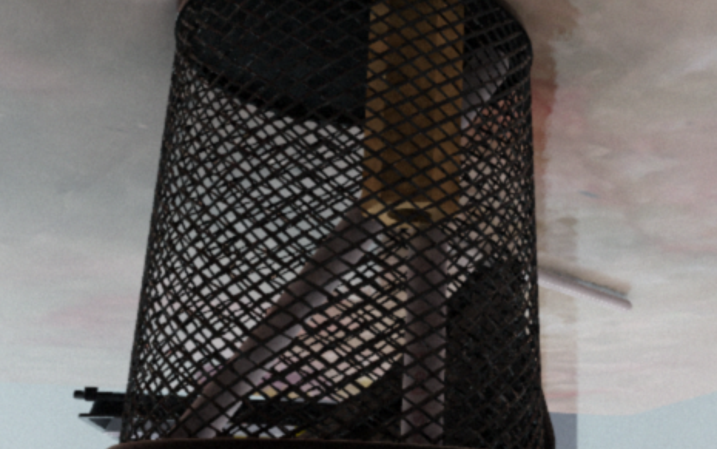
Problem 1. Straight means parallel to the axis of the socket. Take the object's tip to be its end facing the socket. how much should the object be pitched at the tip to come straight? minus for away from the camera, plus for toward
+12°
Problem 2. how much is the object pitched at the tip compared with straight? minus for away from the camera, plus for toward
-12°
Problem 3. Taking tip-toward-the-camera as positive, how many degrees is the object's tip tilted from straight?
-12 degrees
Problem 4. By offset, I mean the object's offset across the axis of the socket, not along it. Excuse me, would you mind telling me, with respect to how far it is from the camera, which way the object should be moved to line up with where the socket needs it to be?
Nearer the camera
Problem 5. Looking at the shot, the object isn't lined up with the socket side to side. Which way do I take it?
Left
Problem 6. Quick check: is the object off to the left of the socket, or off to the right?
It's off to the right.
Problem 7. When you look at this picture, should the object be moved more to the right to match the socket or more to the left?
left
